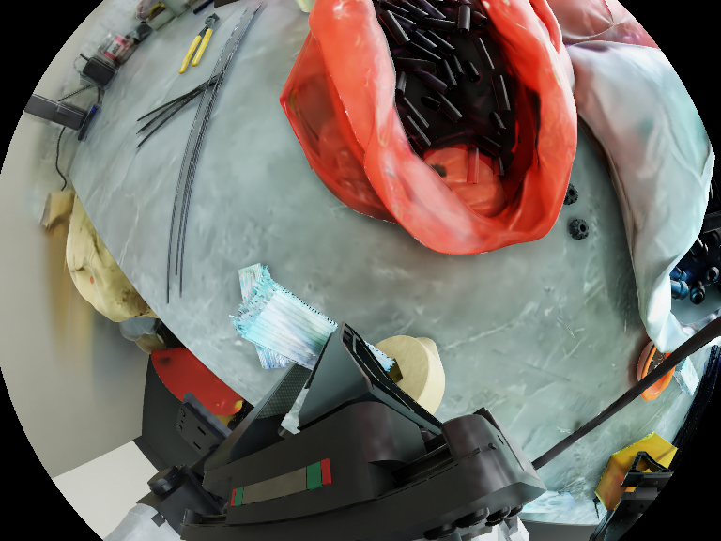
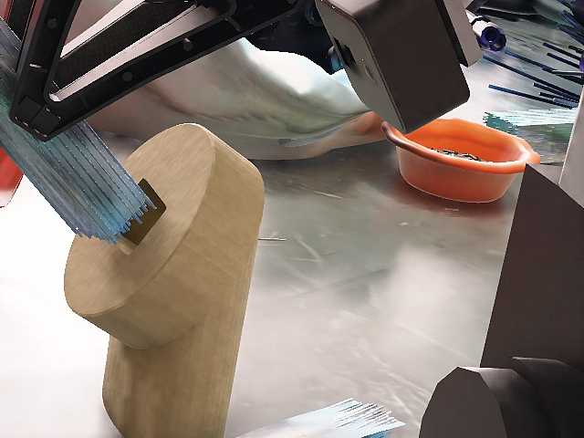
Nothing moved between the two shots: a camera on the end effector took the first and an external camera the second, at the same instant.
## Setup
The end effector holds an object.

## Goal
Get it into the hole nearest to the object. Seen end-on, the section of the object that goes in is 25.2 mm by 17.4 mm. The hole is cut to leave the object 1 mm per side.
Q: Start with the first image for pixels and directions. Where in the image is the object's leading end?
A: [377, 372]

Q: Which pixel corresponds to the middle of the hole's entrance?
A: [382, 379]

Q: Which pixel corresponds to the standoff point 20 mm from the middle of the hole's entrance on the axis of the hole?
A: [363, 365]

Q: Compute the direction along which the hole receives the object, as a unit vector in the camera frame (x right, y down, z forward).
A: [0.64, 0.66, 0.40]

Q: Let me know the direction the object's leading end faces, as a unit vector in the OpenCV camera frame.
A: [0.57, 0.54, 0.62]

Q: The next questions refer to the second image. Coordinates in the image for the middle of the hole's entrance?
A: [135, 216]

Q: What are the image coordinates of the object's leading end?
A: [117, 223]

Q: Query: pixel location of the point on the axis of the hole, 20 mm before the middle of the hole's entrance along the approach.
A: [84, 181]

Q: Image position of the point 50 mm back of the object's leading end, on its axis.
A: [15, 100]

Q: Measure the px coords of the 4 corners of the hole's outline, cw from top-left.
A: [143, 176], [168, 207], [127, 259], [104, 225]

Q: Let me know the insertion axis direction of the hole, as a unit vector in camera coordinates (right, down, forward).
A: [0.69, 0.51, 0.51]

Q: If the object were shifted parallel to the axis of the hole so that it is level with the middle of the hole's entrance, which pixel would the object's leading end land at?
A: [126, 228]

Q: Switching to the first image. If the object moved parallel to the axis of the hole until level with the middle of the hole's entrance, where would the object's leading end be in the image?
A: [380, 374]

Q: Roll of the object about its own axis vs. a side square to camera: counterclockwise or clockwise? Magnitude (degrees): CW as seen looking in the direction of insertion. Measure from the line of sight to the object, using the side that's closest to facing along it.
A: clockwise, 12 degrees

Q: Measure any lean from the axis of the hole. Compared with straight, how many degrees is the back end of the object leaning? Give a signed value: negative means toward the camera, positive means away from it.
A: -13°

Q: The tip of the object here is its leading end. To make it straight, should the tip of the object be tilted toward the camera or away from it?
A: The tip should be tilted 13° toward the camera.

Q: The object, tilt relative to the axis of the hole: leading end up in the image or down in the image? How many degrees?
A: up, 6 degrees

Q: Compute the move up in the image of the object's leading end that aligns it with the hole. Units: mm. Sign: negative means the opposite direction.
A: -1.9

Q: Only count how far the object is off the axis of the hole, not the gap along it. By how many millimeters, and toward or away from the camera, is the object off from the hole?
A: 4.3 mm away from the camera.

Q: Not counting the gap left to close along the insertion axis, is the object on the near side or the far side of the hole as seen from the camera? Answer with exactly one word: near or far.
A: far

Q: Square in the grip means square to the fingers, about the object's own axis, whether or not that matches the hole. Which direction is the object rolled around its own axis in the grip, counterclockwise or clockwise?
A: counterclockwise

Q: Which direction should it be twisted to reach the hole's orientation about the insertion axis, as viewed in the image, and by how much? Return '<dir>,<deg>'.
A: clockwise,21

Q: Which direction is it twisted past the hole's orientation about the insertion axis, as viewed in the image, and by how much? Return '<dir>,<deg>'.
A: counterclockwise,21
